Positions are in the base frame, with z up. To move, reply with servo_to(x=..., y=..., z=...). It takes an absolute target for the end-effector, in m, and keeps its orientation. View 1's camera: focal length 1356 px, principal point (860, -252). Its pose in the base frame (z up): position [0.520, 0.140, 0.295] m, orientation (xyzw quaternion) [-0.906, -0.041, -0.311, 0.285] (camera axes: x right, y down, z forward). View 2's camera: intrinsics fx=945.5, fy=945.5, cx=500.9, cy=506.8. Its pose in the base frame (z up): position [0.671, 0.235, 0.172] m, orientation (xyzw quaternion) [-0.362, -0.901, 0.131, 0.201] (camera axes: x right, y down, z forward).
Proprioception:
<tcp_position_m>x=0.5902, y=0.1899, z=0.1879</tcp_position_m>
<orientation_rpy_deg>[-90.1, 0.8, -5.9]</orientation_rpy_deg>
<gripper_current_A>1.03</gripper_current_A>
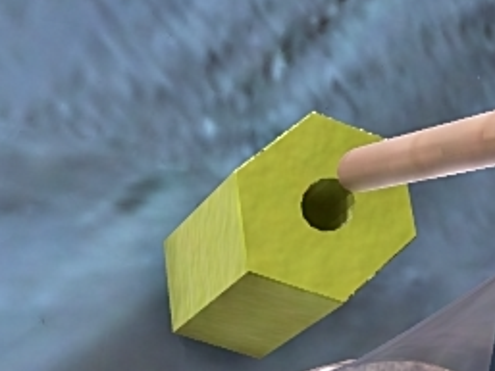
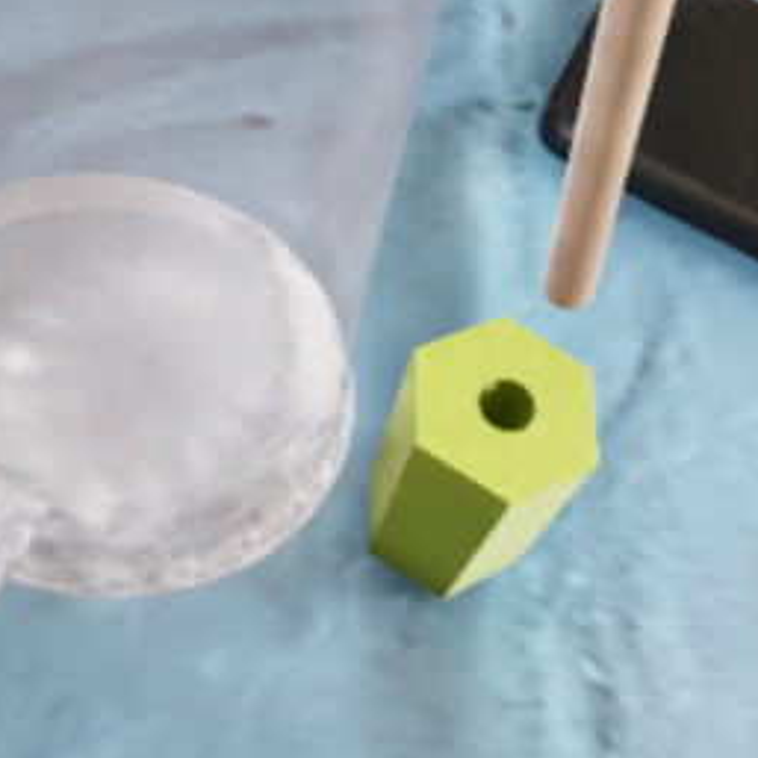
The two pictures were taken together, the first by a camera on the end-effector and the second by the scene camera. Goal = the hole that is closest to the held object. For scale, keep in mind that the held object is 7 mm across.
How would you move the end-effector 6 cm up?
servo_to(x=0.5902, y=0.1899, z=0.2479)
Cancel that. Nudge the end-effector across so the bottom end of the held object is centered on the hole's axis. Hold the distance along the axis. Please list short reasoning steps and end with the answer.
Now at x=0.5902, y=0.1899, z=0.1879
Move by x=0.0034, y=0.0016, z=0.0000
x: 0.5902 + 0.0034 = 0.5936
y: 0.1899 + 0.0016 = 0.1915
z: 0.1879 + 0.0000 = 0.1879
Answer: servo_to(x=0.5936, y=0.1915, z=0.1879)
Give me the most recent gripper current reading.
1.03 A
